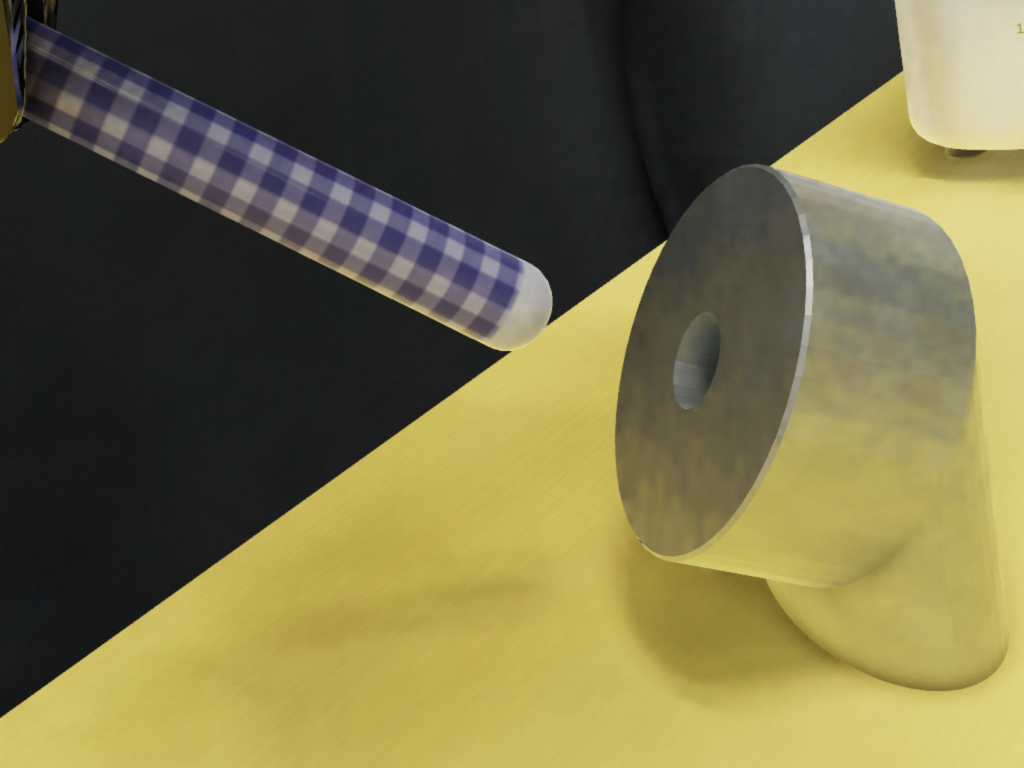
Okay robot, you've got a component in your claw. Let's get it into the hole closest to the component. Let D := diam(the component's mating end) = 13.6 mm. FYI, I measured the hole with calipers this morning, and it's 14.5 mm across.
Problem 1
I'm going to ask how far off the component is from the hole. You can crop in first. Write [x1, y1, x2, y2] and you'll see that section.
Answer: [210, 0, 770, 560]
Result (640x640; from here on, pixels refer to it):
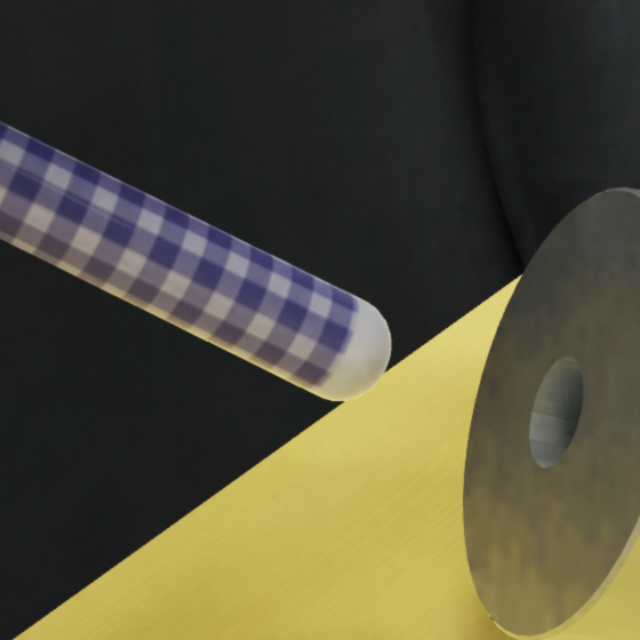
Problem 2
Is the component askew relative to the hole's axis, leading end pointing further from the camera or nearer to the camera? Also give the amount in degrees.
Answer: Further, 5 deg
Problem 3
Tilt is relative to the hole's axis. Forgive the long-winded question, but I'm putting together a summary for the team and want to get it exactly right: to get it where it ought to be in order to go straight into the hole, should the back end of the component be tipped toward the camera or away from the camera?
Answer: Away
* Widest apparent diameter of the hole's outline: 114 px
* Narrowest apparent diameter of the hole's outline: 48 px
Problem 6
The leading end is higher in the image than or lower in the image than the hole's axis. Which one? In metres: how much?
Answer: Higher, 0.0002 m
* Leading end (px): [381, 369]
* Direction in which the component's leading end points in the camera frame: [0.84, 0.41, 0.35]
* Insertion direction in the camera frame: [0.94, 0.21, 0.27]
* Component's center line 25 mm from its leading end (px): [213, 283]
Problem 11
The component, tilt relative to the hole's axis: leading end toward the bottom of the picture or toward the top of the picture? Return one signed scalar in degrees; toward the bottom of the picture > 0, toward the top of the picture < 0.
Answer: 13
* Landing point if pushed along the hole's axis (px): [526, 403]
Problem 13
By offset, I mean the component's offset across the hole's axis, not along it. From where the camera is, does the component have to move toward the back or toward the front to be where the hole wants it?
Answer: front
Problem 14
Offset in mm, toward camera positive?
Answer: -9.7 mm
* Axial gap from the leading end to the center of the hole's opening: 0.0210 m
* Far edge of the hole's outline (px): [533, 406]
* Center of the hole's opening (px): [555, 411]
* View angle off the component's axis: 69 deg
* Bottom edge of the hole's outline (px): [541, 467]
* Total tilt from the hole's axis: 14 deg
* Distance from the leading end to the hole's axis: 0.0097 m
